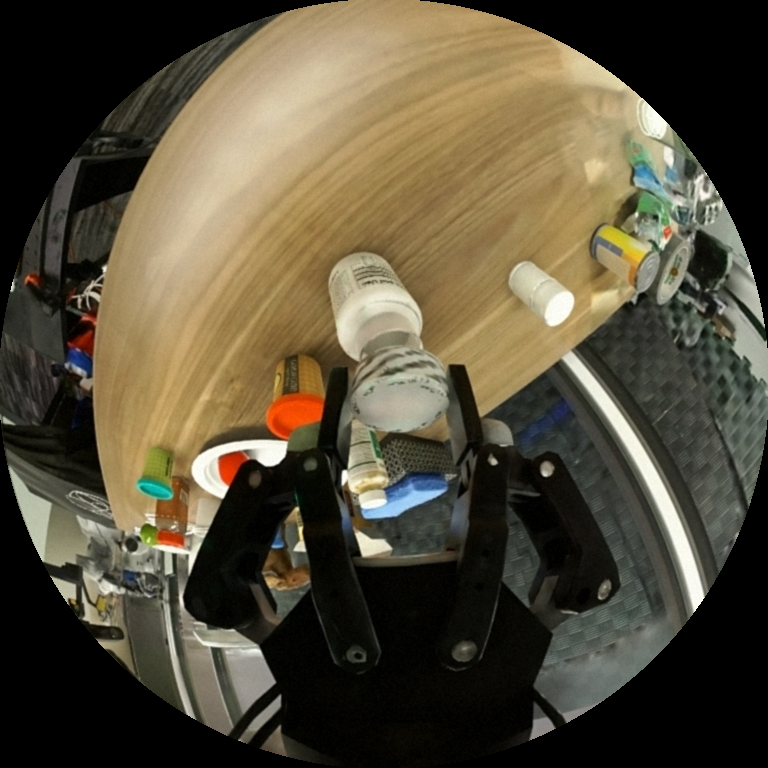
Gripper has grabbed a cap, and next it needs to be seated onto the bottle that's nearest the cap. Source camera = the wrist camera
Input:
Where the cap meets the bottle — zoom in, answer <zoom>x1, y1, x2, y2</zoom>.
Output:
<zoom>320, 300, 470, 450</zoom>
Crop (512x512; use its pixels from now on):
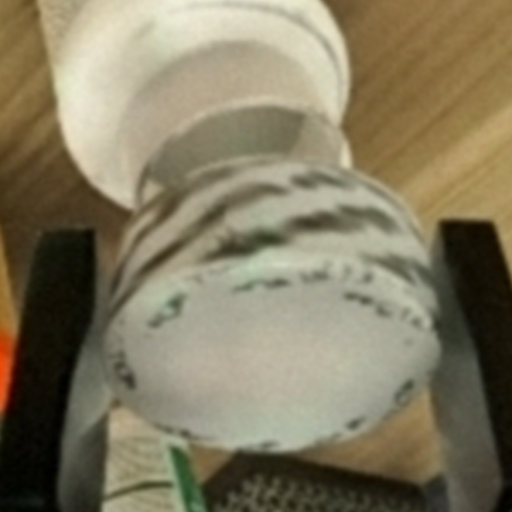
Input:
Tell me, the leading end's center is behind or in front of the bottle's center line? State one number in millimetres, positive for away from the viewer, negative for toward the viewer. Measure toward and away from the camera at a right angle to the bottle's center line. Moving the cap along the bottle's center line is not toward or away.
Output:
-1
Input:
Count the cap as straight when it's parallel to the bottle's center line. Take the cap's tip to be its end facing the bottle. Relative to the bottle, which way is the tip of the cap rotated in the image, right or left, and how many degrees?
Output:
Right, 14 degrees
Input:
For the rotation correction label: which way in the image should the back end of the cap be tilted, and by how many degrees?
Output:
Right, 14°
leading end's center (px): (271, 261)
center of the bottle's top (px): (244, 189)
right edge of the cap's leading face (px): (421, 231)
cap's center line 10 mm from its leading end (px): (274, 324)
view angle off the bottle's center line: 44°
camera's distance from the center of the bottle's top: 12.5 cm
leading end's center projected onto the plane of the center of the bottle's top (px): (242, 188)
